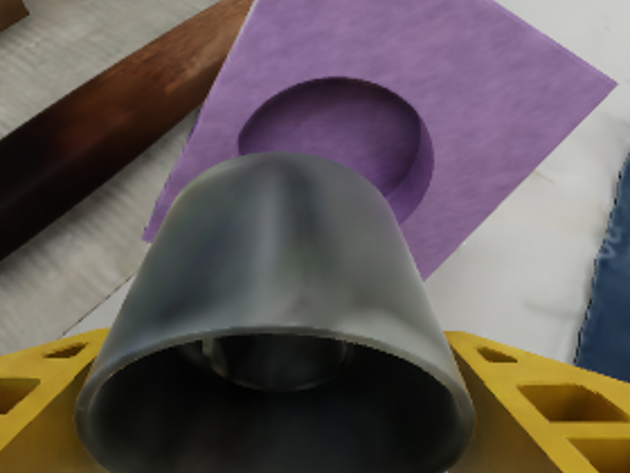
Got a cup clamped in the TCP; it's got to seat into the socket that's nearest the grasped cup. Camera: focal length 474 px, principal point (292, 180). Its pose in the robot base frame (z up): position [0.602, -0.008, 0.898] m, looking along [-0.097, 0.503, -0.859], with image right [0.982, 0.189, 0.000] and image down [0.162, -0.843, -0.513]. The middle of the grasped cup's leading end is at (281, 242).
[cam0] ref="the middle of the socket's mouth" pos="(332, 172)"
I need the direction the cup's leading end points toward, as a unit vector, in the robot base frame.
[-0.17, 0.91, -0.38]
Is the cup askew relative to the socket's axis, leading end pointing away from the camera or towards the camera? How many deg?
Towards, 4°
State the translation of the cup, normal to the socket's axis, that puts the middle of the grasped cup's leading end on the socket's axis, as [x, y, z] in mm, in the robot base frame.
[13.9, 1.2, -2.8]
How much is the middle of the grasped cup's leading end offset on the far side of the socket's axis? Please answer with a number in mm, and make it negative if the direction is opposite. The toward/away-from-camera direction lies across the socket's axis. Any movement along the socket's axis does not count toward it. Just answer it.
-3.9
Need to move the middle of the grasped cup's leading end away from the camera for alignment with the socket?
Yes
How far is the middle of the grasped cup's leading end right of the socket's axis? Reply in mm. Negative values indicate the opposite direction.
-13.7
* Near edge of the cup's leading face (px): (271, 147)
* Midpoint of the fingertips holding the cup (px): (279, 349)
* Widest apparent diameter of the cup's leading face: 229 px
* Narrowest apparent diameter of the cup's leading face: 165 px
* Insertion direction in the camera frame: [0.00, -0.55, 0.84]
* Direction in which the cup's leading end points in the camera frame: [0.00, -0.60, 0.80]
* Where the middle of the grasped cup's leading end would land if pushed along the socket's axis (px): (284, 163)
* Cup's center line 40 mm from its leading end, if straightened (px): (275, 413)
